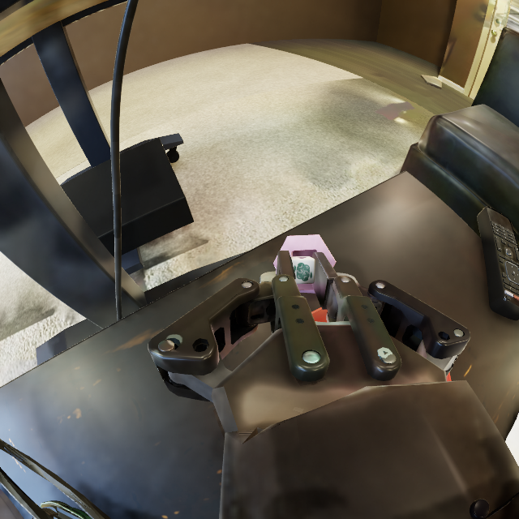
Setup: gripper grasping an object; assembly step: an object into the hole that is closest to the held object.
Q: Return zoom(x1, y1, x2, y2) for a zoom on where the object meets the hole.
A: zoom(230, 200, 330, 300)
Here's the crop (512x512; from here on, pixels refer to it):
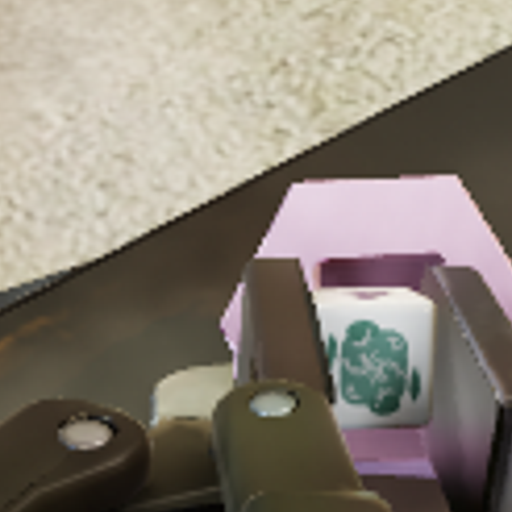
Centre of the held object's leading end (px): (351, 347)
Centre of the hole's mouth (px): (380, 321)
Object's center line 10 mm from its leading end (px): (363, 359)
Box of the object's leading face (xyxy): [291, 286, 410, 407]
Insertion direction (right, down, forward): [0.21, -0.03, 0.98]
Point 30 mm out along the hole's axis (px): (368, 331)
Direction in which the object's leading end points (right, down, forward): [-0.01, -0.13, 0.99]
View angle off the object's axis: 13°
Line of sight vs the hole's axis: 3°

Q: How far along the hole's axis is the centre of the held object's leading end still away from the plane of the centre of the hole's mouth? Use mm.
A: Can't tell exactly from nearly end-on: probably 2 to 22 mm. A side view would help.
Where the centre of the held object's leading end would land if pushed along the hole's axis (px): (353, 345)
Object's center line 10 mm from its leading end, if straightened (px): (346, 351)

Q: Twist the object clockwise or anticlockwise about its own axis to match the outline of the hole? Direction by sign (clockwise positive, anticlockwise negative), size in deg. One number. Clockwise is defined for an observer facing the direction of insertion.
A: -3

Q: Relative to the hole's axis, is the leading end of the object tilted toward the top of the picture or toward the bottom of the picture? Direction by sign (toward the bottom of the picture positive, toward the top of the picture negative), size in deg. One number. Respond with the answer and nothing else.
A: -6

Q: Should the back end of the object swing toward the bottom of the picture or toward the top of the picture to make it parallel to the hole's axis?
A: Up

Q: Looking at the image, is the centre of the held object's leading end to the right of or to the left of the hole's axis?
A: Left

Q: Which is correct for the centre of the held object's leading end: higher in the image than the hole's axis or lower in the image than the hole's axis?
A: Lower

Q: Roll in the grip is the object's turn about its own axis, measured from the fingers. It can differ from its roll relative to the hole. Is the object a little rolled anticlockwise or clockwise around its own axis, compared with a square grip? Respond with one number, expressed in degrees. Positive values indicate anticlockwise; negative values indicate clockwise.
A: 2

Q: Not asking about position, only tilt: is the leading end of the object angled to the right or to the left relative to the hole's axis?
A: Left
